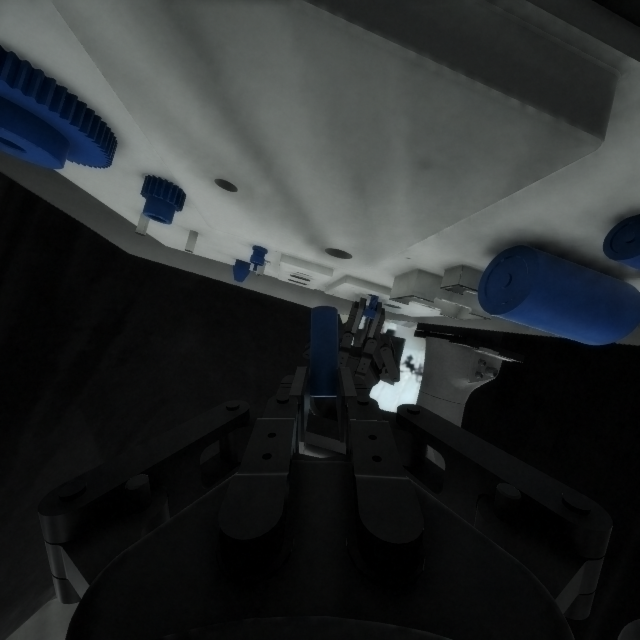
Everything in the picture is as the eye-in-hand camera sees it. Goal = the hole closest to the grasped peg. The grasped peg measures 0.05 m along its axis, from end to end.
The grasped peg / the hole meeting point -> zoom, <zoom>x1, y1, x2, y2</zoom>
<zoom>210, 180, 450, 420</zoom>
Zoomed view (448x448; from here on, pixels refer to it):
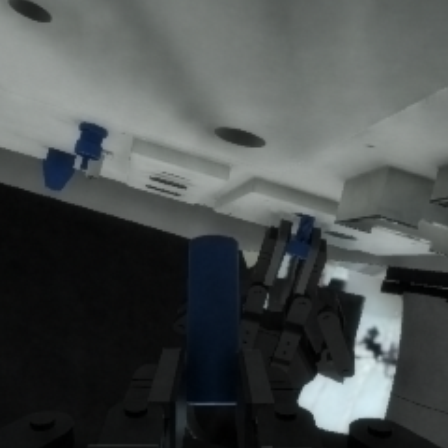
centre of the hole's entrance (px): [239, 138]
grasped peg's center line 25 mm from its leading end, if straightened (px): [194, 317]

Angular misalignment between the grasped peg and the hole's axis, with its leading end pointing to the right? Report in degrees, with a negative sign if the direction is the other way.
-13

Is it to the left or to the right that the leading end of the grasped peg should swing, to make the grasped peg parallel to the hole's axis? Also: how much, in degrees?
13 degrees right
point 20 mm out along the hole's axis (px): [224, 199]

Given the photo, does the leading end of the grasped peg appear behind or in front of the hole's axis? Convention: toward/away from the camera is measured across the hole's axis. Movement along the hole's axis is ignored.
behind
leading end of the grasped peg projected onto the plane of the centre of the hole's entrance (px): [239, 142]
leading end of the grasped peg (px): [213, 242]

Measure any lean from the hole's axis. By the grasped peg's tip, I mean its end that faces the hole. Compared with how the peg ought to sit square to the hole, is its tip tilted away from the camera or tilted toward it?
Away from the camera

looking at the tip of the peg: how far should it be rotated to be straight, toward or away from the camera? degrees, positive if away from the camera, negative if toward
-15°
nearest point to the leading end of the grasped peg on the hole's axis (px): [213, 241]
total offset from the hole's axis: 0.0046 m
